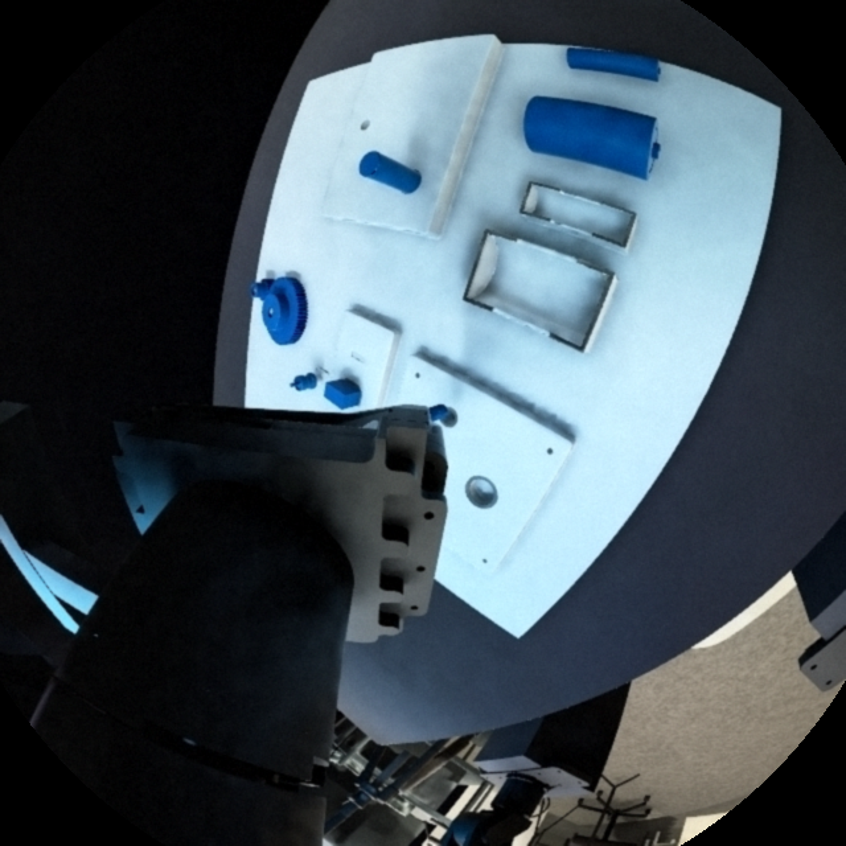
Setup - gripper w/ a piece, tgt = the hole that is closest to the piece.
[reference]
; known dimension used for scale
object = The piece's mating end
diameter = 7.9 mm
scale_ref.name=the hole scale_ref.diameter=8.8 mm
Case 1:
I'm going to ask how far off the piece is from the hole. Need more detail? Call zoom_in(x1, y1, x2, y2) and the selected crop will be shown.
zoom_in(380, 320, 520, 460)
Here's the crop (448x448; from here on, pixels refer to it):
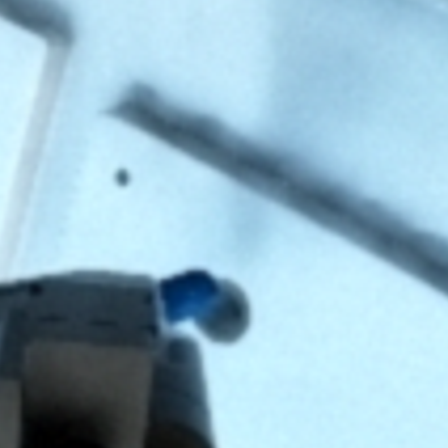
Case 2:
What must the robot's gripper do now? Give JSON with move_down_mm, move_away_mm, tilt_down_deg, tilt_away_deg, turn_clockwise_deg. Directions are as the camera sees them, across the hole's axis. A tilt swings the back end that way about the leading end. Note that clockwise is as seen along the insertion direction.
{"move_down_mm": 4.7, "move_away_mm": 5.4, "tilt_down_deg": 1, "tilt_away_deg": -7, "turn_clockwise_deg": 0}
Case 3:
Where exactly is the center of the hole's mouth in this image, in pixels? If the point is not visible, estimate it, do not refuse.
(220, 311)
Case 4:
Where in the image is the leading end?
(201, 290)
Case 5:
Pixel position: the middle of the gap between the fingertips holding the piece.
(110, 321)
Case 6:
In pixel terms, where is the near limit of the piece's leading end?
(217, 283)
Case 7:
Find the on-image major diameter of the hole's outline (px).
48 px
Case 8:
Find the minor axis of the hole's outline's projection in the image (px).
39 px
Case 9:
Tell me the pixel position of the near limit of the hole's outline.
(239, 303)
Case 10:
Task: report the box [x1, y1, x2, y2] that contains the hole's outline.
[200, 287, 241, 334]
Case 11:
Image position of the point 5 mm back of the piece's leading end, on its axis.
(182, 297)
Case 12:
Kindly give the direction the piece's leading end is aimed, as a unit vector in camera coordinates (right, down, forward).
[0.67, -0.25, 0.69]
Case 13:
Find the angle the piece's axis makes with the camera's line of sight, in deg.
42°
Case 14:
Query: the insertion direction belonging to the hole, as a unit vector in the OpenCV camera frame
[0.58, -0.24, 0.78]
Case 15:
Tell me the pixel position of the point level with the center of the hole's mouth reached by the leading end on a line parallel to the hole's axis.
(233, 278)
